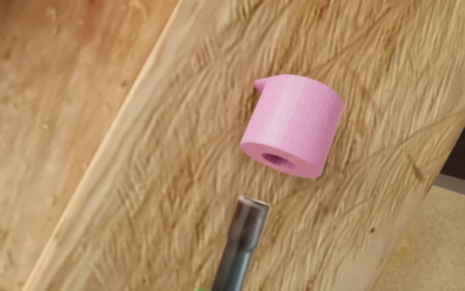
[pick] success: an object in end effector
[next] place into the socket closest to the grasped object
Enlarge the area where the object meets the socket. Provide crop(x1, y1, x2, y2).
crop(130, 71, 350, 291)
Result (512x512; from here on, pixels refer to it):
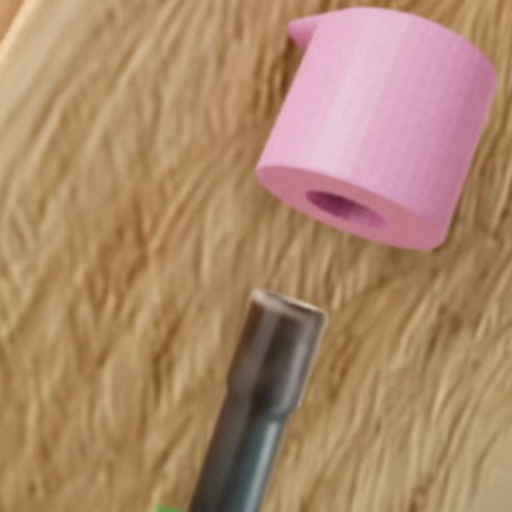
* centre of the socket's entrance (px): (345, 209)
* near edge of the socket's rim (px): (349, 199)
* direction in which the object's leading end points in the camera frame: [0.32, -0.94, 0.08]
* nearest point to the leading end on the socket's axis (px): (309, 303)
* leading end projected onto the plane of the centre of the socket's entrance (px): (326, 213)

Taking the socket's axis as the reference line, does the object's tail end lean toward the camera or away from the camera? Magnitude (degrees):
10° away

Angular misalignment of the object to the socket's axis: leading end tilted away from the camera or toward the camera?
toward

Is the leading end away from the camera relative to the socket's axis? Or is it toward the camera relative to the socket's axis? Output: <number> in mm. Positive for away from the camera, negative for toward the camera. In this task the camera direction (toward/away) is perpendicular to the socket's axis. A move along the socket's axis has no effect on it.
+8.1

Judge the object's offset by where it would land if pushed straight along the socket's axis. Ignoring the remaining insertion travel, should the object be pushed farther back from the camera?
No.

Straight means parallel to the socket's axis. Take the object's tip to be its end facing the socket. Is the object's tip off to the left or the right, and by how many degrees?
The left, 3°

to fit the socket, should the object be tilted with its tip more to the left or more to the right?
right
